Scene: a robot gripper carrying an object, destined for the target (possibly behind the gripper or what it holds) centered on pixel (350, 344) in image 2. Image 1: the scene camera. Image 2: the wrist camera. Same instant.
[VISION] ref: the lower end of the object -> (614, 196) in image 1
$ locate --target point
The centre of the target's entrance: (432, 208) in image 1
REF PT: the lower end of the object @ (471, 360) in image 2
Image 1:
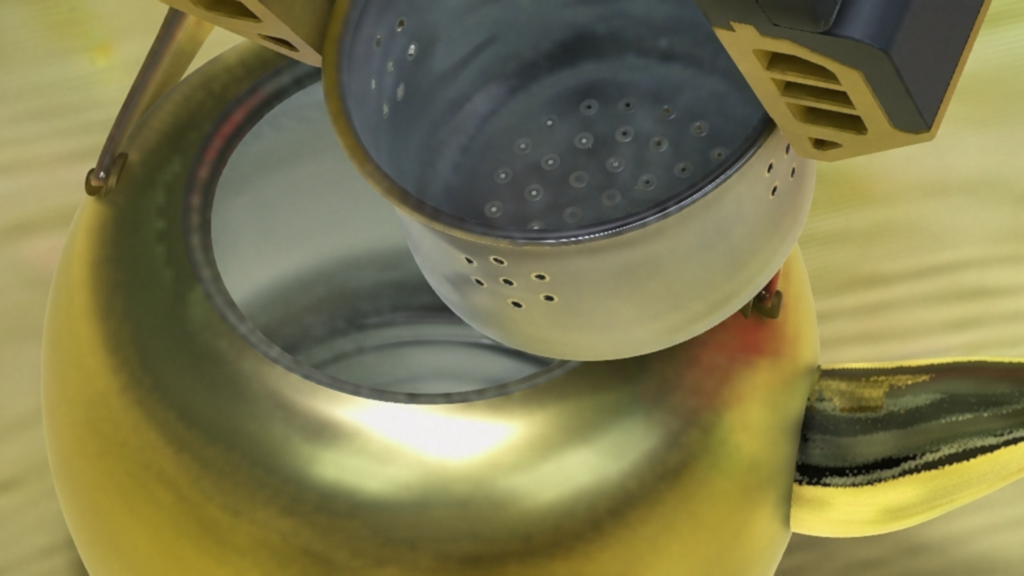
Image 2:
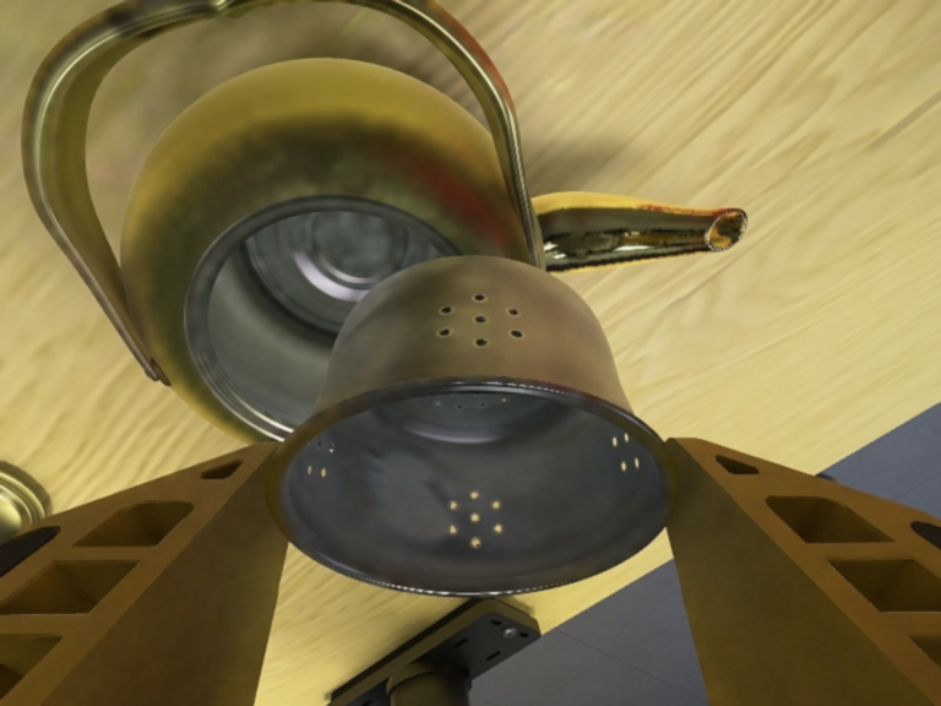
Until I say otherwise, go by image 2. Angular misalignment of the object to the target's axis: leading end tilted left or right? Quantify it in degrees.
8.4° right
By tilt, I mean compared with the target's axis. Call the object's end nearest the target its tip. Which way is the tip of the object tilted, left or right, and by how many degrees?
Right, 8.4 degrees
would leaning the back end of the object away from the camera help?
no
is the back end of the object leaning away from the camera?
yes
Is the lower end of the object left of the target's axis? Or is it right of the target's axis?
Right
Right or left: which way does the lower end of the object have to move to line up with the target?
Left
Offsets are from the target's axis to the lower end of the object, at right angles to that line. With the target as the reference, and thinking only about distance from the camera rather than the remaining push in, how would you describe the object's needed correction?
Further from the camera
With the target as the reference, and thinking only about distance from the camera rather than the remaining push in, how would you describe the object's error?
Closer to the camera than the target
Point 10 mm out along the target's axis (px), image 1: (431, 167)
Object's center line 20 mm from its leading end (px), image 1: (591, 123)
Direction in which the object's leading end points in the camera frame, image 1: [0.20, 0.54, 0.82]
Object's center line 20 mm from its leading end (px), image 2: (472, 423)
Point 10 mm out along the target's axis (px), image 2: (348, 364)
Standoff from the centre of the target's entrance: 16 mm
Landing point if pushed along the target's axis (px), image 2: (461, 329)
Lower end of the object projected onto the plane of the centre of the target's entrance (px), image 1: (612, 261)
